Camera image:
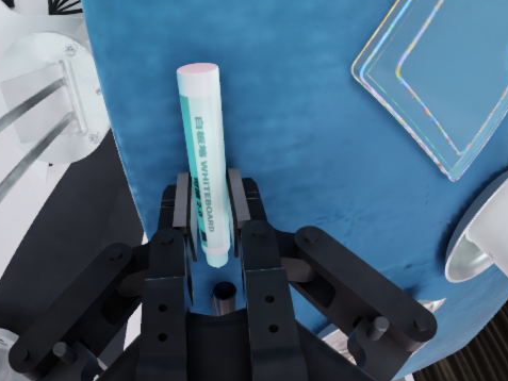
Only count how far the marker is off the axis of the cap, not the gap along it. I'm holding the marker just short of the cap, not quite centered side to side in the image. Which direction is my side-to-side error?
Leftward.

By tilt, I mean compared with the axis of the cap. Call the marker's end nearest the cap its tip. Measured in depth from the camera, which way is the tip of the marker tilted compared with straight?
Away from the camera

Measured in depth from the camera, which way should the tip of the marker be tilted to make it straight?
Toward the camera

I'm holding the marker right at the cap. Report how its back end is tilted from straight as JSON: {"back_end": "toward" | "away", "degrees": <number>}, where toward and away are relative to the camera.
{"back_end": "toward", "degrees": 3}

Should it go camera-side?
No.
